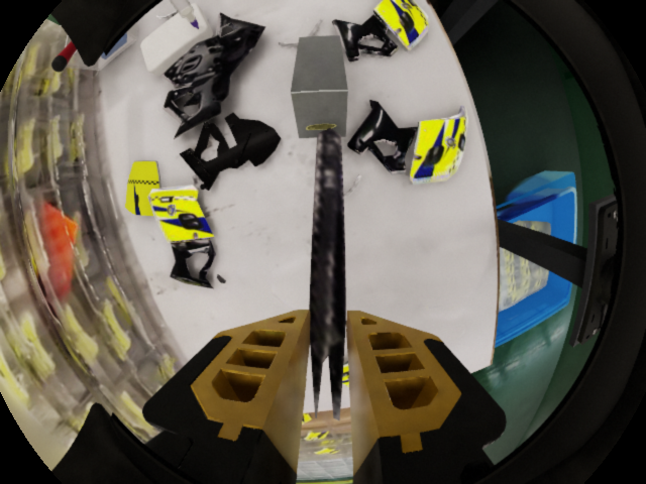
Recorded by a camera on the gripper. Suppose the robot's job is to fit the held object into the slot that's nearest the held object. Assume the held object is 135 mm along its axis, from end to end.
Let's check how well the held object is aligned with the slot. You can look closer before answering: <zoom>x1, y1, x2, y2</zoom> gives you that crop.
<zoom>280, 100, 390, 210</zoom>
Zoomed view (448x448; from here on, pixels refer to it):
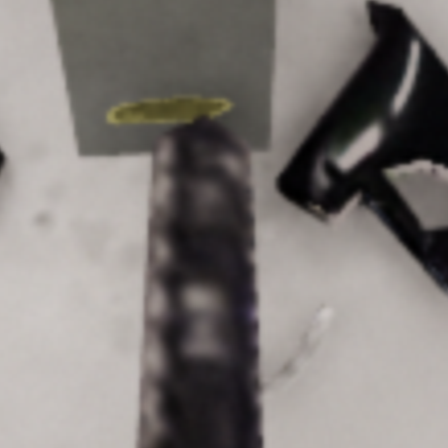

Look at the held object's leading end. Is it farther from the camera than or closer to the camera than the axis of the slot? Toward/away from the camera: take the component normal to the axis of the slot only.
Closer
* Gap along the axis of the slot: 4 mm
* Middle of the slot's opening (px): (169, 109)
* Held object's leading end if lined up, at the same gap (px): (169, 131)
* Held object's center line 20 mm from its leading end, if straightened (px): (201, 245)
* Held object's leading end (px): (198, 116)
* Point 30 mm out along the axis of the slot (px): (170, 306)
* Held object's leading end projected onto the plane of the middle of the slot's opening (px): (197, 94)
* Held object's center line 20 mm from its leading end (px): (198, 264)

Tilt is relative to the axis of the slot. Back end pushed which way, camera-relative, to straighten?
Toward the camera.

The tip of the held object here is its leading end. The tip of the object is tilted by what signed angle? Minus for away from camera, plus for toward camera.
+11°
